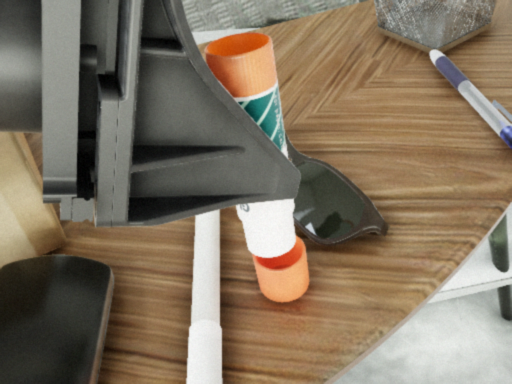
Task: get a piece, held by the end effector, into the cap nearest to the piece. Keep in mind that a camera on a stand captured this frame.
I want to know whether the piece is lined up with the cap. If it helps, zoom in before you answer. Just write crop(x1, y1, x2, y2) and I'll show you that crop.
crop(130, 60, 410, 340)
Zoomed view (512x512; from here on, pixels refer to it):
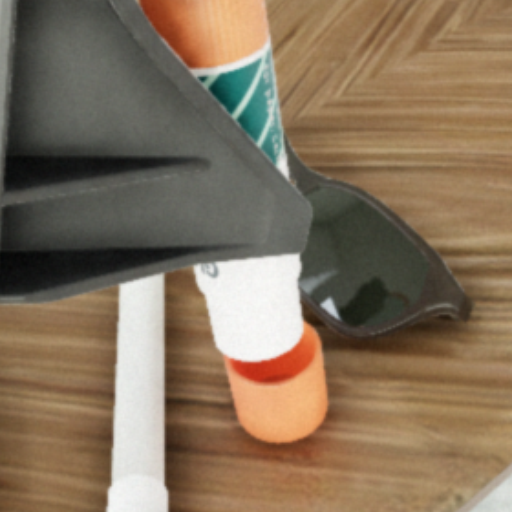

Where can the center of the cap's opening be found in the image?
[272, 349]

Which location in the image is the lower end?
[258, 331]

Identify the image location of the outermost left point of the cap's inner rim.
[228, 357]

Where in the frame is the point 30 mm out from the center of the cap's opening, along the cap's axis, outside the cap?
[257, 268]

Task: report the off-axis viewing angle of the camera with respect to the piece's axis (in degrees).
52

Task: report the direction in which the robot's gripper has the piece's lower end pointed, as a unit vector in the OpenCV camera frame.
[0.15, 0.83, 0.54]

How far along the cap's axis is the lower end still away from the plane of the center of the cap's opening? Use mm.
10.7 mm

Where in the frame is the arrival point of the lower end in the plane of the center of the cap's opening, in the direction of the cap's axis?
[263, 359]

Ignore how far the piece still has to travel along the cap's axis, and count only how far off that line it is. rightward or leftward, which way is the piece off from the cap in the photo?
leftward

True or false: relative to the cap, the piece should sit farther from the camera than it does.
True

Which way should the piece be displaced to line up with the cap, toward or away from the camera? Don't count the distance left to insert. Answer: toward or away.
away

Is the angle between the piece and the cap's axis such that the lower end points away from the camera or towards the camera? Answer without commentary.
Towards

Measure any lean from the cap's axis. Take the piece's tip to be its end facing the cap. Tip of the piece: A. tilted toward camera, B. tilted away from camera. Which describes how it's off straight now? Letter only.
A
